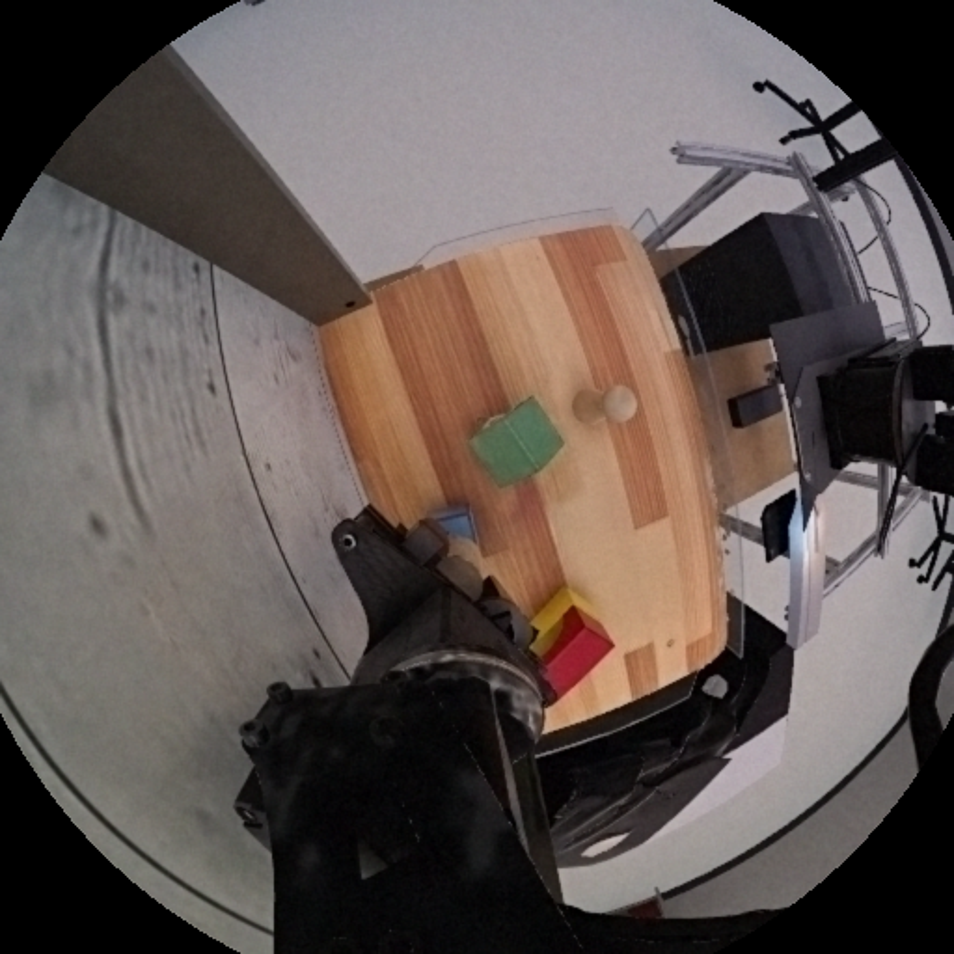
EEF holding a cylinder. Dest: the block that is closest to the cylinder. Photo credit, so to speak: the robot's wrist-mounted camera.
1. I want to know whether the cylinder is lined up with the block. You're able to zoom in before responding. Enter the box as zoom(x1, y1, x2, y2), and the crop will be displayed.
zoom(350, 450, 540, 640)
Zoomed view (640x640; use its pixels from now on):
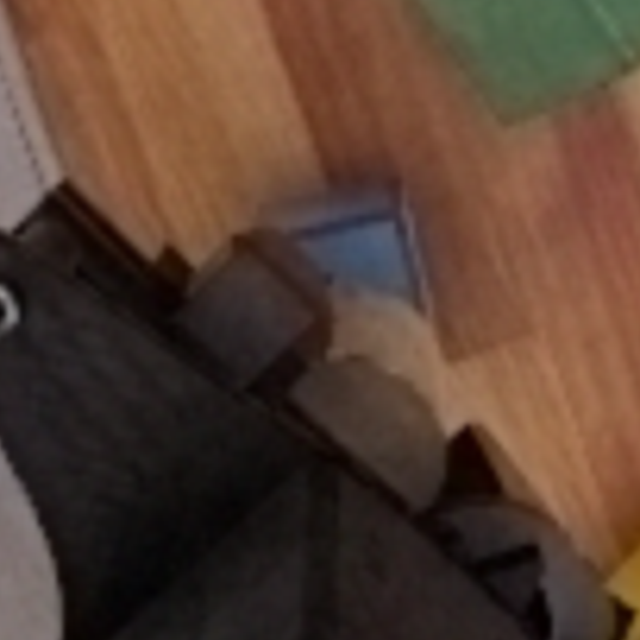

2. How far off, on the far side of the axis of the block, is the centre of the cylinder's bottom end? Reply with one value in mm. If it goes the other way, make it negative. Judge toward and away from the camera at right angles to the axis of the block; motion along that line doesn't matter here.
0
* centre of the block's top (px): [340, 308]
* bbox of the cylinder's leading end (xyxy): [252, 281, 444, 459]
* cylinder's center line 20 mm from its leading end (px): [339, 428]
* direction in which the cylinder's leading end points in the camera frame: [0.00, -0.16, 0.99]
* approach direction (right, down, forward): [-0.03, -0.15, 0.99]
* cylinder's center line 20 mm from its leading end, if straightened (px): [343, 427]
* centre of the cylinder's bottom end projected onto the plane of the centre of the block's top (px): [352, 311]
